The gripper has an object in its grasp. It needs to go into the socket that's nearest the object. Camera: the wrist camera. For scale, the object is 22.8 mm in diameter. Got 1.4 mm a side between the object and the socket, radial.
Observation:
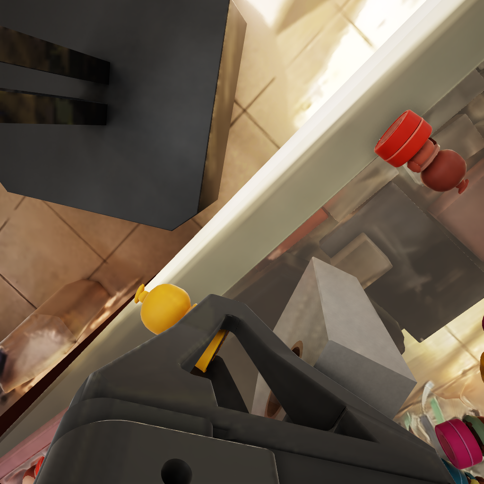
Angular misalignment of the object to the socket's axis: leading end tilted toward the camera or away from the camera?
Toward

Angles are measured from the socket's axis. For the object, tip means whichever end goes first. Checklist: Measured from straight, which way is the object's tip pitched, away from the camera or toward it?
The tip is pitched 4° toward the camera.
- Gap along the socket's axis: 25.3 mm
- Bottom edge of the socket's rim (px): (267, 417)

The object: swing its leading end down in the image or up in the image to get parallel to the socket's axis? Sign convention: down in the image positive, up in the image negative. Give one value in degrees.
-4

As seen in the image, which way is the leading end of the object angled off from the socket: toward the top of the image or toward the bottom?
bottom

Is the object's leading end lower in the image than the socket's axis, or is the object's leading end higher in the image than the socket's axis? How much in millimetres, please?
2.1 mm higher
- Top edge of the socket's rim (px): (297, 346)
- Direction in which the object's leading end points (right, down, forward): [0.87, 0.48, -0.13]
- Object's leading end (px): (221, 342)
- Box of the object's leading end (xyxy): [204, 314, 237, 372]
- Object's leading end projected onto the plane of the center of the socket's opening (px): (286, 375)

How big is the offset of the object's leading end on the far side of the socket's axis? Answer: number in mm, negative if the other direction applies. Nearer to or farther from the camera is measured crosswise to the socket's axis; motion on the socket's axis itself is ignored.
-1.8
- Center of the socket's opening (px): (283, 380)
